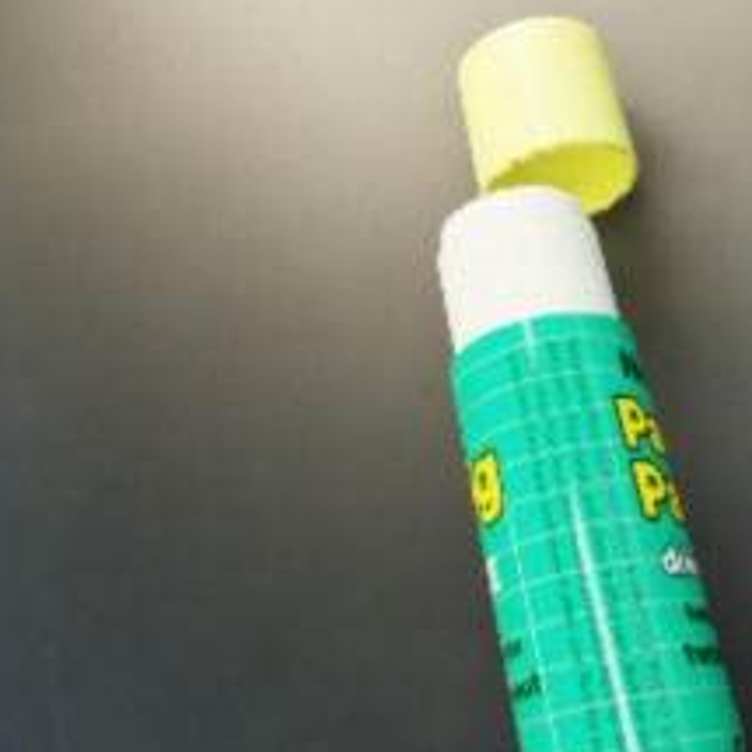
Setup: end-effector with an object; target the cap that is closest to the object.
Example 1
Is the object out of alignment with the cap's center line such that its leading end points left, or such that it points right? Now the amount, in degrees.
left, 1°
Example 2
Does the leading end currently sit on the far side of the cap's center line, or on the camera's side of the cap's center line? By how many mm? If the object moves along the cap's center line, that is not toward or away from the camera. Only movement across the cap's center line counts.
camera's side, 17.4 mm
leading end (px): (511, 225)
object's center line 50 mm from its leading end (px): (576, 507)
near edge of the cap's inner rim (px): (552, 148)
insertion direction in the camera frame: [-0.15, -0.89, 0.44]
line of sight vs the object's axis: 60°
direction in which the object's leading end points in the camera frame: [-0.15, -0.87, 0.46]
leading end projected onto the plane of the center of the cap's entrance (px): (495, 151)
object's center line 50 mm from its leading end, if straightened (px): (572, 509)
